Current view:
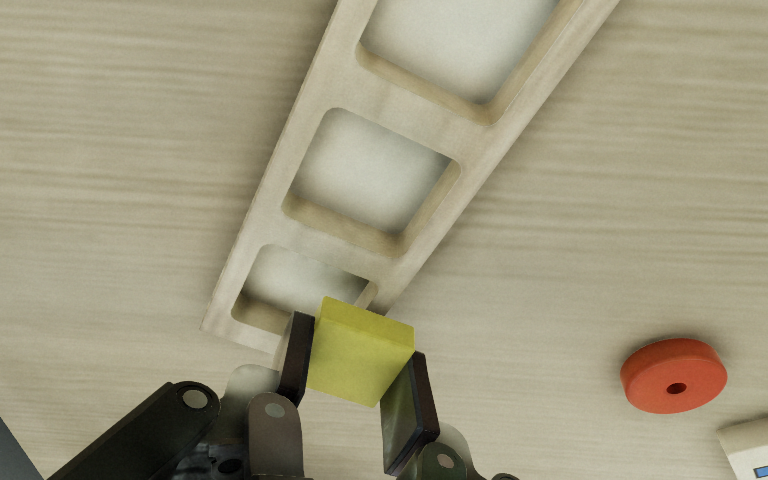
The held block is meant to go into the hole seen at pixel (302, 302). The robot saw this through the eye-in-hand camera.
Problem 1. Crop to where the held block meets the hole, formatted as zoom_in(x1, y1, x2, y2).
zoom_in(140, 60, 560, 480)
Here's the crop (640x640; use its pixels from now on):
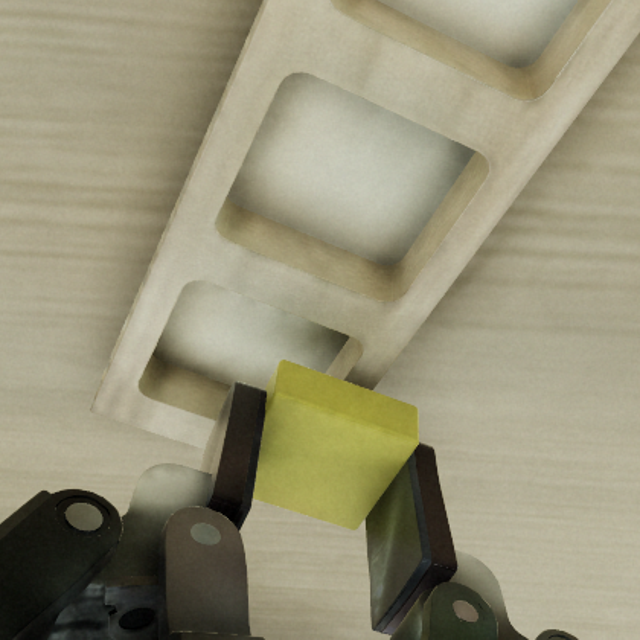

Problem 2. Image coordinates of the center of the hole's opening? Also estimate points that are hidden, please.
(247, 369)

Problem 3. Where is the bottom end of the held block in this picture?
(322, 429)

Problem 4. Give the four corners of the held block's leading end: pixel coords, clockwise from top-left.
(281, 355), (420, 405), (358, 494), (230, 452)

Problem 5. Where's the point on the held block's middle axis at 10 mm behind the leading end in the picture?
(318, 464)

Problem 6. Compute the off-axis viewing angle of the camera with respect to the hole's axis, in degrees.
47.4

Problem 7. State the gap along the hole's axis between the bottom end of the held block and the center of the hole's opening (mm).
7.5

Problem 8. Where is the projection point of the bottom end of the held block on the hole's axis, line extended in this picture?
(242, 395)

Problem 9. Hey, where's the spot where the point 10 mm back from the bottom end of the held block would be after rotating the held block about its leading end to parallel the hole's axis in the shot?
(318, 467)

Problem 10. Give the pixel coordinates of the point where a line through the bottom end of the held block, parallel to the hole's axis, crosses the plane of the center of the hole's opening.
(325, 403)

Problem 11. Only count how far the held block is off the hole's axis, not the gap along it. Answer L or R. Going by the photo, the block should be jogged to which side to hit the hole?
L

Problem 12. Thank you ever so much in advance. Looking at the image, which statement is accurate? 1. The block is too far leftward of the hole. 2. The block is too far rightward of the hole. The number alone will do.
2

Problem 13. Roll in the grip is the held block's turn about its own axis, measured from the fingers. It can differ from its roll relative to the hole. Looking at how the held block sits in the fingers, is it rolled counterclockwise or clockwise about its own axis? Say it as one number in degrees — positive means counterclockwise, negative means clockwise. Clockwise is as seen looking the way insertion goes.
0.2

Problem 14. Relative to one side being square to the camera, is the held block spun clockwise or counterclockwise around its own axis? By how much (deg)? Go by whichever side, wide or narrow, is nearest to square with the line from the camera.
18.4° clockwise

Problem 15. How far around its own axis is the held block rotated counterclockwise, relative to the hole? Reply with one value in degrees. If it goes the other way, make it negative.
2.2

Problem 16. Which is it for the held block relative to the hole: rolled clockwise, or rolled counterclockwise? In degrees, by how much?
2.2° counterclockwise

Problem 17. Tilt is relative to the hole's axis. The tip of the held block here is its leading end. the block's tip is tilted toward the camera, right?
no

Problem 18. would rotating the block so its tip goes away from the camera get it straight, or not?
no

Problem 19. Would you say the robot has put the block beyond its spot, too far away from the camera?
Yes
